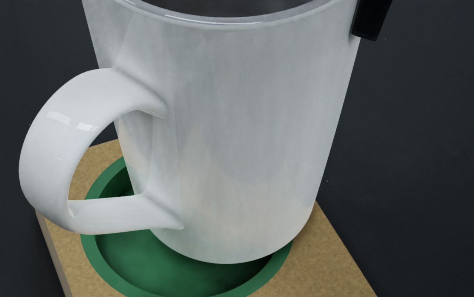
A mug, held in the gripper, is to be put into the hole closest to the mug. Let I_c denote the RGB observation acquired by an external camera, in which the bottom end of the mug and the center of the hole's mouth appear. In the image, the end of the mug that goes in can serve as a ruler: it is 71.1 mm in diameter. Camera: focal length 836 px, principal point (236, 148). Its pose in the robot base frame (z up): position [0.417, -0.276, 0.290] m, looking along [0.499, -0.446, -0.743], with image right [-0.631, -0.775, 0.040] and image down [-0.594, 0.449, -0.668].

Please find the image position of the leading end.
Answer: (225, 186)

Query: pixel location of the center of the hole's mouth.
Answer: (188, 217)

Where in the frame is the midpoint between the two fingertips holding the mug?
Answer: (356, 7)

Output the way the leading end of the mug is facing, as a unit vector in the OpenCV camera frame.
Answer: [-0.02, 0.61, 0.80]

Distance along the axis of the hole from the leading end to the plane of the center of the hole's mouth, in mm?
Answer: 5.6 mm

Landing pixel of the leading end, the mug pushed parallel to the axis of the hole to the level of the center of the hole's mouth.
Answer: (225, 196)

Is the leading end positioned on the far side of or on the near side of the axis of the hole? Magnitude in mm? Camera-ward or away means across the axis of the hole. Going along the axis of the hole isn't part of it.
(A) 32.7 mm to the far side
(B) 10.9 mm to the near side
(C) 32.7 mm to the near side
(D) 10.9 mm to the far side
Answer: D

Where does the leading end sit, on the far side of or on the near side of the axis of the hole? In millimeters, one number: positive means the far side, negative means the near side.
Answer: 10.9

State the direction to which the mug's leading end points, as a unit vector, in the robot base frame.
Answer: [0.05, -0.07, -1.00]

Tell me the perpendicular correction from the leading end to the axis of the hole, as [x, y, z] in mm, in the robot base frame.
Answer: [0.4, 17.9, 0.0]

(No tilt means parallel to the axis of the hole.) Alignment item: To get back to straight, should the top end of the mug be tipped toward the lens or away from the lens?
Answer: The top end should be tipped 5° away from the lens.

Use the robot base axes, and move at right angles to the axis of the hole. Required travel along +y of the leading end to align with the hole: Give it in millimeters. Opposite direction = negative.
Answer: 17.9

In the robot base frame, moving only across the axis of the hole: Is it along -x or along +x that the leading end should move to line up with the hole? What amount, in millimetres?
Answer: +x, 0.4 mm

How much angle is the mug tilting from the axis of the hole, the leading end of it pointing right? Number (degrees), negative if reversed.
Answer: 1

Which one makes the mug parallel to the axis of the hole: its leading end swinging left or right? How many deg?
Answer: left, 1°
